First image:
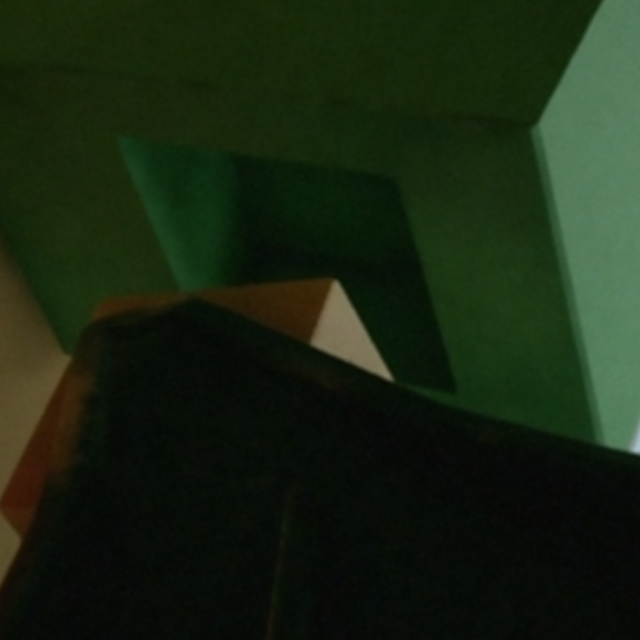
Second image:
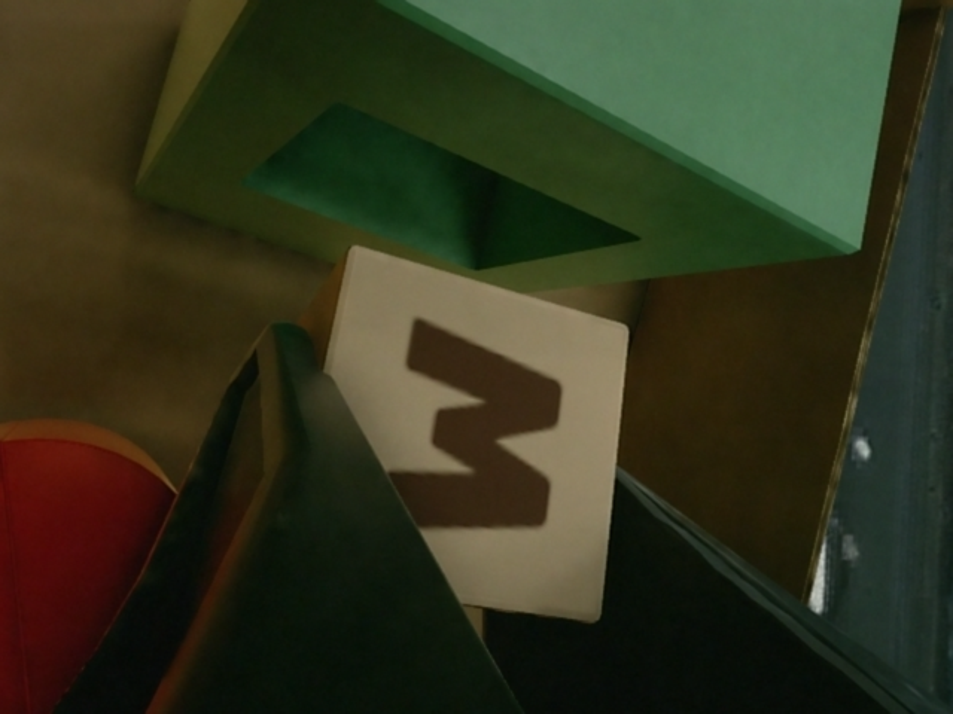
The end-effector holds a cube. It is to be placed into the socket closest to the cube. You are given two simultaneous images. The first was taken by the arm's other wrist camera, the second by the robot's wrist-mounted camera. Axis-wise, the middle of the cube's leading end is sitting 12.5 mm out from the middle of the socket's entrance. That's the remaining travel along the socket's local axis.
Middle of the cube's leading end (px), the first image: [269, 376]
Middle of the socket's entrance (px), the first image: [287, 266]
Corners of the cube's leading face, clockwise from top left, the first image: [98, 296], [337, 273], [440, 458], [212, 463]
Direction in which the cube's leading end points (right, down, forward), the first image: [0.32, -0.67, 0.67]
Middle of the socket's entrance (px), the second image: [425, 209]
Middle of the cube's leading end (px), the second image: [446, 323]
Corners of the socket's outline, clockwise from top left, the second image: [237, 184], [337, 100], [645, 239], [475, 271]
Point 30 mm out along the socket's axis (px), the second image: [364, 462]
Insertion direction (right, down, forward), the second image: [0.22, -0.97, 0.12]
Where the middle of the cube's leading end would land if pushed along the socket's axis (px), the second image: [470, 220]
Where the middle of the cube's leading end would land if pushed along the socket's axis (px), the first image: [316, 297]
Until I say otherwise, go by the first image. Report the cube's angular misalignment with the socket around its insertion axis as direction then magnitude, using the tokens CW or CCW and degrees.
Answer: CCW 10
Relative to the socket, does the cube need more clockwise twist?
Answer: Yes.
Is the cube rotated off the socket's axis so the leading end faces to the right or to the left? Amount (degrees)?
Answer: Left, 7°
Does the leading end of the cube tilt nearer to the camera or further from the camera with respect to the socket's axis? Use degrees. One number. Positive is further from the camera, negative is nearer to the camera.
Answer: 6
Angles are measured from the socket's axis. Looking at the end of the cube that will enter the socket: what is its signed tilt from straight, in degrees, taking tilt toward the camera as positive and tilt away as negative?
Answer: -6°
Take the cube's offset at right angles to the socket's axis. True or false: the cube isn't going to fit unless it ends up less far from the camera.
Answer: True
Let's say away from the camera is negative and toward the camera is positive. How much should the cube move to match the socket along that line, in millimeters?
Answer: +2.5 mm
